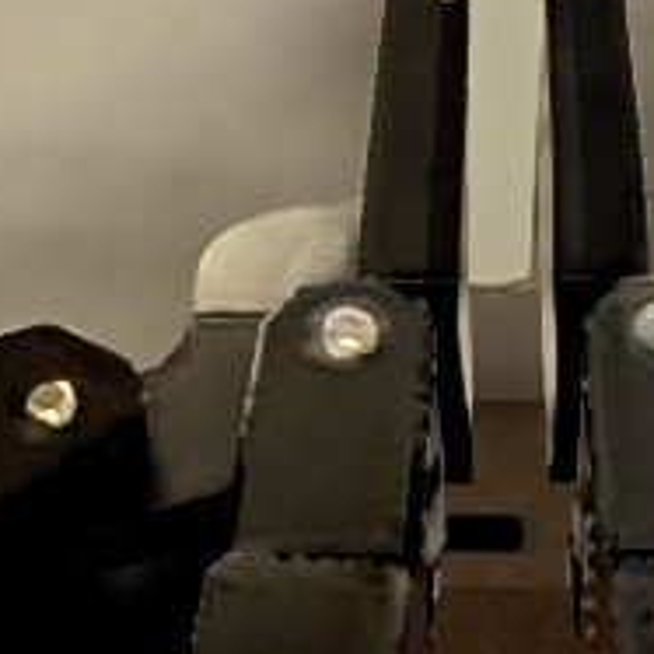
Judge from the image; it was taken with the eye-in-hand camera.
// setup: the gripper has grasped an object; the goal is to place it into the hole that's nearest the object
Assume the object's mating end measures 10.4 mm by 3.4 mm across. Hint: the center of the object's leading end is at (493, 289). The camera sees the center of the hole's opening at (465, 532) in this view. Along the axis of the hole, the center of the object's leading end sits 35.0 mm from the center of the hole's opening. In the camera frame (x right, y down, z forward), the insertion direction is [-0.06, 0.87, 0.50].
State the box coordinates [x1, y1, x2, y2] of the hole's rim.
[406, 514, 524, 551]
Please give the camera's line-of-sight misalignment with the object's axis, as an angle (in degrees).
43°
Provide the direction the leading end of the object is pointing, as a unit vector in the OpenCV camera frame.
[-0.04, 0.79, 0.61]
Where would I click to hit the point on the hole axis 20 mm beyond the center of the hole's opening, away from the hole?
(472, 384)
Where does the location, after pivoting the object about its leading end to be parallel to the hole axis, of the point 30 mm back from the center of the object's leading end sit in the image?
(506, 16)
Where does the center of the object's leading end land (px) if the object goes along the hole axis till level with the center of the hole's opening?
(479, 560)
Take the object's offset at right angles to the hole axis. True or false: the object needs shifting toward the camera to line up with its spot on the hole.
False
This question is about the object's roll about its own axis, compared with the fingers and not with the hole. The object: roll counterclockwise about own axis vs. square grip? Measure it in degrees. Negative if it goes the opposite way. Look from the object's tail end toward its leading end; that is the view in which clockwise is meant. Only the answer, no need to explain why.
5
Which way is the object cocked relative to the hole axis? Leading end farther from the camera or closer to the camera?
farther
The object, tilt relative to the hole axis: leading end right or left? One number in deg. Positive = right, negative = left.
1
